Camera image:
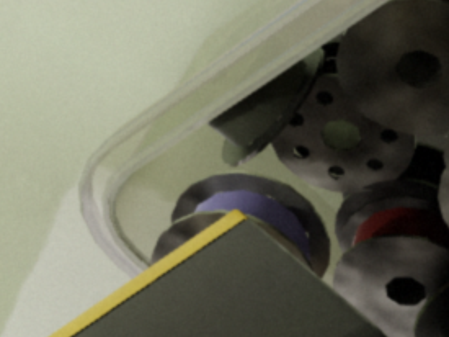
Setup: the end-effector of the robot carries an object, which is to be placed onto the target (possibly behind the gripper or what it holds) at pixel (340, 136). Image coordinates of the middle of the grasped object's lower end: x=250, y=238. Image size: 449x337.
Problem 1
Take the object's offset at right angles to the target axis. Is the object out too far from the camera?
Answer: Yes
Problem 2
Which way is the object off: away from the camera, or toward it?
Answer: away
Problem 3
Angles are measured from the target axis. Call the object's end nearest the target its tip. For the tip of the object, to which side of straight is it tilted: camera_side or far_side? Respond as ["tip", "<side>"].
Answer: ["tip", "far_side"]
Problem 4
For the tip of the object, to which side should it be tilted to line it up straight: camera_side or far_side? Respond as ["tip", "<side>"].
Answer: ["tip", "camera_side"]
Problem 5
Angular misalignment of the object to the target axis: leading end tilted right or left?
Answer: right
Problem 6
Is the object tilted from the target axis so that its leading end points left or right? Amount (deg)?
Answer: 3.7 degrees right
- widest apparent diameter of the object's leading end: 164 px
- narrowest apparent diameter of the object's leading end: 125 px
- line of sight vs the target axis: 39.5 degrees
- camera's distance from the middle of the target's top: 17.7 cm
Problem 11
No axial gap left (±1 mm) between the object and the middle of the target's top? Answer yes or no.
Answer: no
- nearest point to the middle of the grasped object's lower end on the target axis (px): x=316, y=247
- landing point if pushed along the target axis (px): x=281, y=128
